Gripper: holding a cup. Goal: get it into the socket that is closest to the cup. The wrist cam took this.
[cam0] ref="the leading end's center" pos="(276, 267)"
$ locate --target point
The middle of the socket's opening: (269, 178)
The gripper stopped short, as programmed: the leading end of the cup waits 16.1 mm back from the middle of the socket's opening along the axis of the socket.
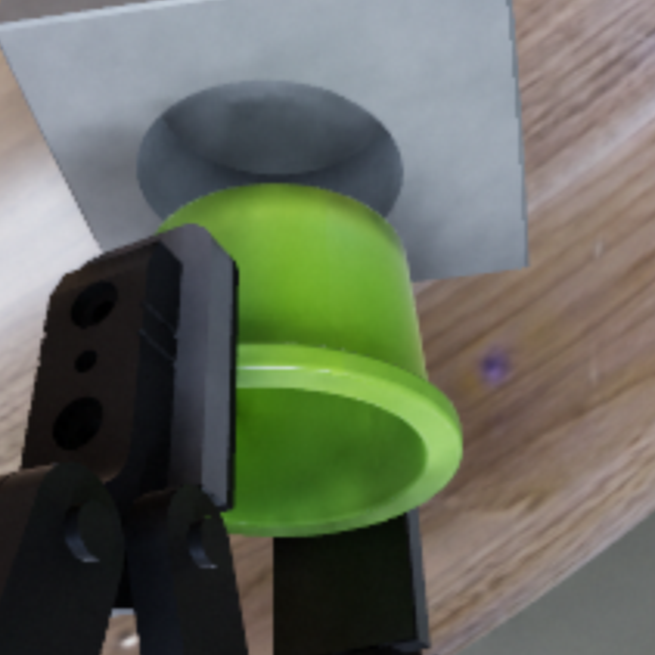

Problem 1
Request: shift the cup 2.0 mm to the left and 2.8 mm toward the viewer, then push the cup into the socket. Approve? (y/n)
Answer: Yes. It's already straight, so go ahead.
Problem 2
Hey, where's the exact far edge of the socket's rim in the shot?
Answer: (265, 259)
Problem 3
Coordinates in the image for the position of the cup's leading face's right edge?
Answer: (405, 269)
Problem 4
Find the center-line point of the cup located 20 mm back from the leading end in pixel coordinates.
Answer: (273, 375)
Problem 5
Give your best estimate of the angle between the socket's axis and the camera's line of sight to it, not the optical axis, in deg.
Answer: 47.9°
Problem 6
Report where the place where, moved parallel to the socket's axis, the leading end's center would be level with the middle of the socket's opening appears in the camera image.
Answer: (280, 190)
